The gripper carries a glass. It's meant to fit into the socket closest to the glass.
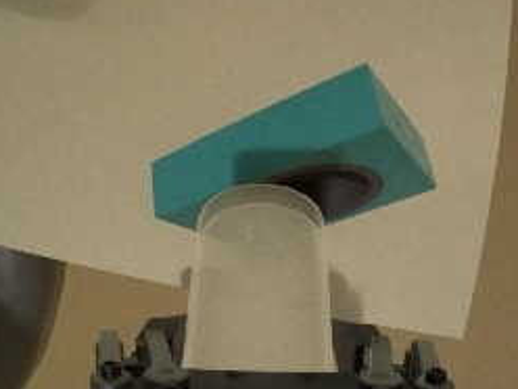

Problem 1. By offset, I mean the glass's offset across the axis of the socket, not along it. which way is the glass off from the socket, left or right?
left

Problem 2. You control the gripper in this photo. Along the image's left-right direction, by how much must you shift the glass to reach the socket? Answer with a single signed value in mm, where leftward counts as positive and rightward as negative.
-26.6 mm

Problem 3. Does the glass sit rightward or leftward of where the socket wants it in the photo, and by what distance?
Leftward, 26.6 mm

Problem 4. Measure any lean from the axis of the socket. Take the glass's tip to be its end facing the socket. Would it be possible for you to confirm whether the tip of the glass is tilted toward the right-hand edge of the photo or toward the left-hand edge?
It is tilted toward the right-hand edge.

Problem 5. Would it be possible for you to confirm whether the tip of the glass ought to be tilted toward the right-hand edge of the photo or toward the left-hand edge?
It ought to be tilted toward the left-hand edge.

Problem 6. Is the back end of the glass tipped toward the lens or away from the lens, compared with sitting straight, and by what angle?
Toward the lens, 18.4°

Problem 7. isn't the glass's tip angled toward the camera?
no
